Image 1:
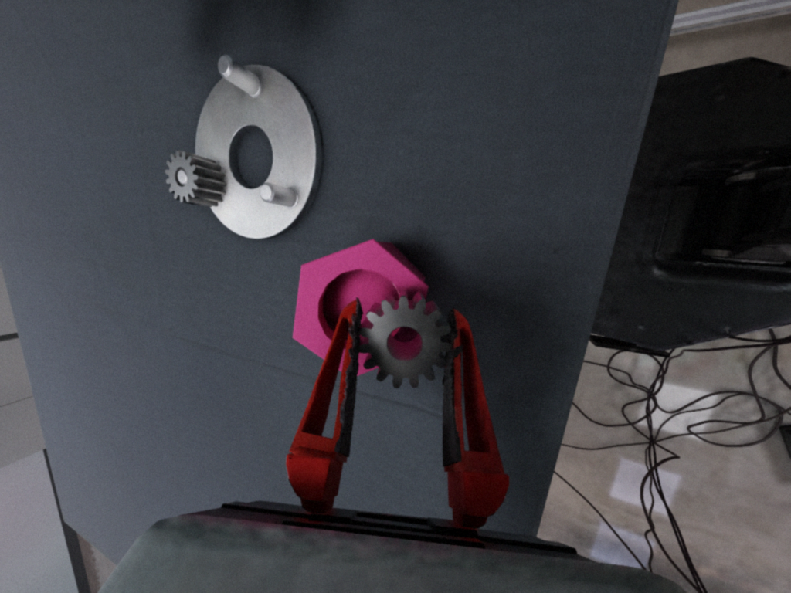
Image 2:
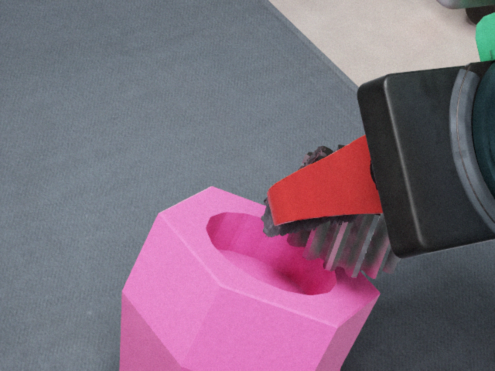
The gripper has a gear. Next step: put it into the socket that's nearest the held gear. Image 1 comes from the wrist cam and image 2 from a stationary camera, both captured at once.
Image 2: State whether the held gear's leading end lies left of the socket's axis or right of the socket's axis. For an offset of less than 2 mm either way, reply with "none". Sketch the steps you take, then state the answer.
Leading end at (341,242), socket at (271,252)
Gap along the axis ≈ 8.2 mm
Pushed straight in, it lands at (330,262)
Its miss has a component of 56.9 px right
Scale that way ≈ 3.02 px/mm
Offset = 56.9 / 3.02 = 18.8 mm
Answer: Right
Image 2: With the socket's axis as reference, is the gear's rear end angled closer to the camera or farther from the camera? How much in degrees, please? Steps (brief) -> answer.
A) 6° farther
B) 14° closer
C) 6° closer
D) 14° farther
If it were straight, the gear would be seen about 67° from end-on
It's seen about 61° from end-on
Its rear end leans 67 - 61 = 6° closer to the camera, so its leading end points farther from the camera
Answer: C
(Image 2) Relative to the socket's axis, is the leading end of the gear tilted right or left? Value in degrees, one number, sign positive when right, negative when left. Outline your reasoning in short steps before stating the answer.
Leading end at (341,242)
10 mm back along its center line: (350,217)
If it were straight, that would be at (354,217)
The difference has a component of 3.3 px left
At about 3.03 px/mm, that's 3.3 / 3.03 = 1.1 mm
Its rear end leans asin(1.1 / 10) = 6° that way, so its leading end points right
Answer: 6
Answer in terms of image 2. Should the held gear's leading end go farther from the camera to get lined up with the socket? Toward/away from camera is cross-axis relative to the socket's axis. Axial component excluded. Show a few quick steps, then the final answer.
Image 2: leading end at (341,242), socket at (271,252)
Image 1: leading end at (404,328), socket at (361,311)
Let g be the gap along the axis, d the offset away from image 2's camera, and s the offset to the right in image 2
s ≈ 18.9 mm
In image 2 it looks 13.5 mm out along the axis: 0.91 g + 0.41 d - 0.01 s = 13.5
In image 1 it looks 23.2 mm across the axis (right is positive): 0.81 d + 0.59 s = 23.2
Solving: g = 8.3 mm, d = 14.9 mm
Answer: No
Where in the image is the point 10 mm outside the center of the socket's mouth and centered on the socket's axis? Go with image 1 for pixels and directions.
(361,316)
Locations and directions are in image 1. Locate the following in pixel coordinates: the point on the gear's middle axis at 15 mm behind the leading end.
(404,336)
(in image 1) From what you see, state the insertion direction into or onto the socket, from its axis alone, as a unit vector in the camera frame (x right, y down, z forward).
[-0.12, -0.17, 0.98]
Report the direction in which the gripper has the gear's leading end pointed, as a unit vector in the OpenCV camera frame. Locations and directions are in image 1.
[0.03, -0.14, 0.99]
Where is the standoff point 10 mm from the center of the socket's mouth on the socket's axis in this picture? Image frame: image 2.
(284,227)
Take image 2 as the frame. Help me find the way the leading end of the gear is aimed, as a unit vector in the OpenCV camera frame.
[-0.28, 0.83, 0.48]
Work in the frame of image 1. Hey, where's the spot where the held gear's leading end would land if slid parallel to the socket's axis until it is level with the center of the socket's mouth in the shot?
(402,324)
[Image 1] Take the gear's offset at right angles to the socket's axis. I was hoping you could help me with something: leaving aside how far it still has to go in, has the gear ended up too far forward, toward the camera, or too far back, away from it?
back
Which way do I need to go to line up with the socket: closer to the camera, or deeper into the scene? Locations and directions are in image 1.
Closer to the camera.
